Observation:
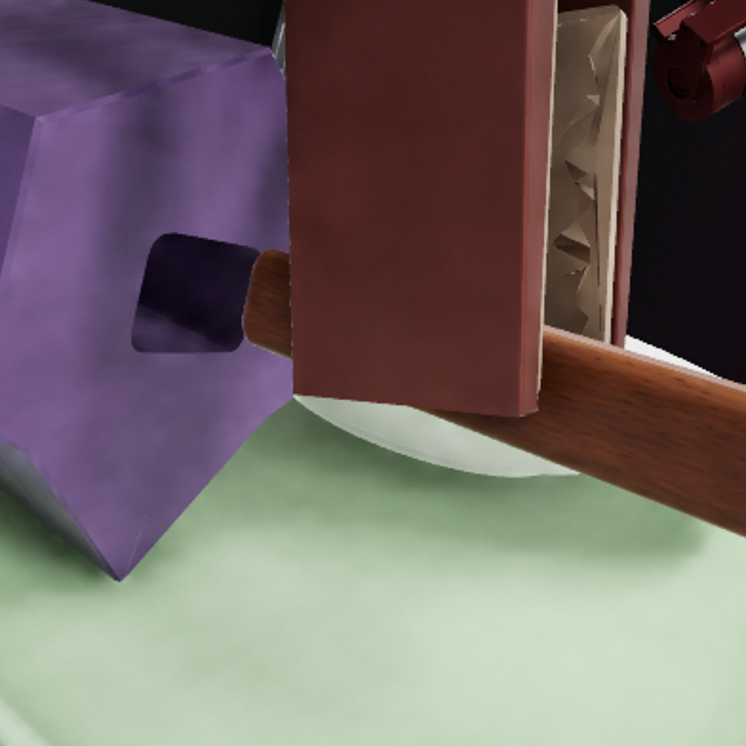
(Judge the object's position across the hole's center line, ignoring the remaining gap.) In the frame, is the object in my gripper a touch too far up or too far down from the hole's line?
up

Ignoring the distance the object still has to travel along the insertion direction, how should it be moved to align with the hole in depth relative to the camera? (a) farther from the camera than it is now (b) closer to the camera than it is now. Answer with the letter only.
a

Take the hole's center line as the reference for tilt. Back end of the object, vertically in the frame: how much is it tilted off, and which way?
4°, up

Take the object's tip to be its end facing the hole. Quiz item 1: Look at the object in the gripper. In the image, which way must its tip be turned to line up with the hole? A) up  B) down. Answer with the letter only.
A

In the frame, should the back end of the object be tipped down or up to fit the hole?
down

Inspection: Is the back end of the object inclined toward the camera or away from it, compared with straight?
The back end is inclined 3° toward the camera.

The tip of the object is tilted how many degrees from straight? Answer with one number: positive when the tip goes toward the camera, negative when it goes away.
-3°

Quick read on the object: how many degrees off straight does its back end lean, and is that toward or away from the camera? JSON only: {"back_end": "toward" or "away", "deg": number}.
{"back_end": "toward", "deg": 3}
